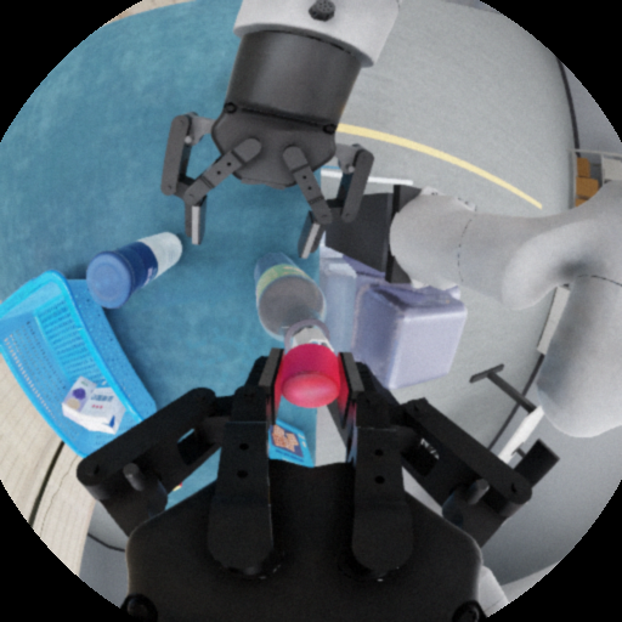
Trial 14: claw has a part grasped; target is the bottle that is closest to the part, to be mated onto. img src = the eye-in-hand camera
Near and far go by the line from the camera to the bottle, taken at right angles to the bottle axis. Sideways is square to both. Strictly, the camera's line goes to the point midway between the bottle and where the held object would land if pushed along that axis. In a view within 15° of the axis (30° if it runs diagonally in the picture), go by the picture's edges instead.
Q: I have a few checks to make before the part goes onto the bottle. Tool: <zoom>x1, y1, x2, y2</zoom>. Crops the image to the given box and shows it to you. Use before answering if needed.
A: <zoom>240, 280, 370, 410</zoom>
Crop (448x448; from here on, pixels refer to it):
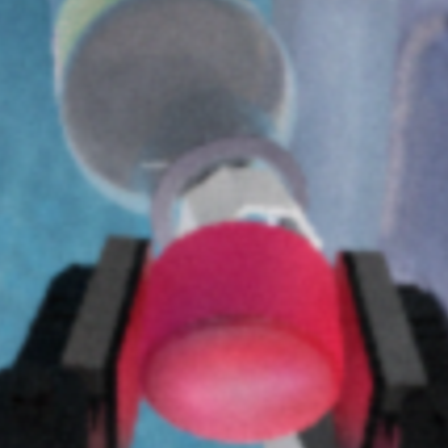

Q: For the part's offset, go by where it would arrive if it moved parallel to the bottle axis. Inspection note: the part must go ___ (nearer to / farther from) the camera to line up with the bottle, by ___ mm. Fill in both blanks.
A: Farther from, 8.9 mm

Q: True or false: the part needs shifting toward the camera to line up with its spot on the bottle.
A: False

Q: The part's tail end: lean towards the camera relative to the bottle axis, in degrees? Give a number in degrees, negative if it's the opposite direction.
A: -3.2

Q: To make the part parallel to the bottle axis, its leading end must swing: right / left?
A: Left

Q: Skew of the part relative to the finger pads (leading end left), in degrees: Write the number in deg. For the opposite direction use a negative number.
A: 0.8
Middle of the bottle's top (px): (257, 262)
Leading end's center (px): (241, 293)
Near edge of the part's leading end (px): (206, 225)
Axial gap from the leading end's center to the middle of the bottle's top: 17.7 mm
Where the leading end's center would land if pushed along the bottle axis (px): (216, 236)
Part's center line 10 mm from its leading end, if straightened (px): (258, 331)
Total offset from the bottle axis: 10.0 mm
